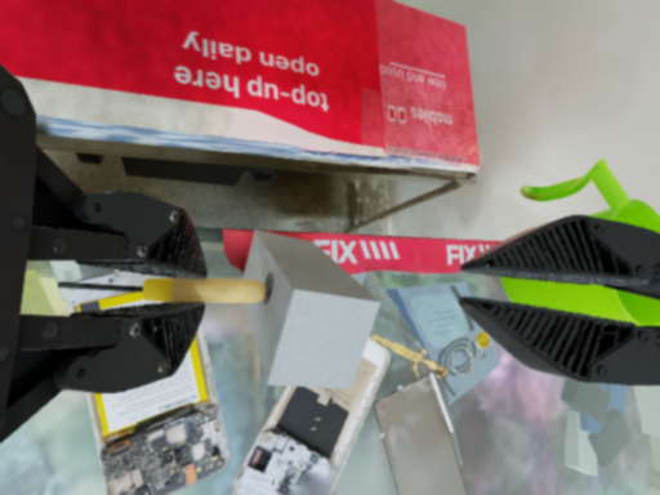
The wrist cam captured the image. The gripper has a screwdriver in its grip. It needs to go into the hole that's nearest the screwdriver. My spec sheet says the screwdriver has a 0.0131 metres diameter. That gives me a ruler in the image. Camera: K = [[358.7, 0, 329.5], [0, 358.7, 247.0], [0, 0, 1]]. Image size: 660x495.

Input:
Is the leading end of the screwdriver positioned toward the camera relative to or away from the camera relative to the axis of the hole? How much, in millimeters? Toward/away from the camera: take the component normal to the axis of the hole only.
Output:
Unclear from this view: somewhere between 11.0 mm toward and 1.0 mm away. A closer look or another angle would help.
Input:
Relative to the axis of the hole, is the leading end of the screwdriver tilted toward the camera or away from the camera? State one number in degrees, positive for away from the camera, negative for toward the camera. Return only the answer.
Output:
3
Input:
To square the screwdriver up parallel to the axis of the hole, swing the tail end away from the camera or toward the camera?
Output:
away
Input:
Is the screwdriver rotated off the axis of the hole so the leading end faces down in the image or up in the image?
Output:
up
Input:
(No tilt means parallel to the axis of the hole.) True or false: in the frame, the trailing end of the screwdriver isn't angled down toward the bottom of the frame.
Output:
False
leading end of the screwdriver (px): [263, 291]
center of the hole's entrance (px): [268, 288]
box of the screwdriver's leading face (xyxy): [260, 282, 266, 301]
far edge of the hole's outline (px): [264, 287]
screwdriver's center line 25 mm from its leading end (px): [218, 290]
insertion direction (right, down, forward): [0.90, 0.19, 0.40]
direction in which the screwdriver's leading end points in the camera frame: [0.88, 0.07, 0.47]
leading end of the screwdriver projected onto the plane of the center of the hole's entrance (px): [268, 292]
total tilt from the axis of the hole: 8°
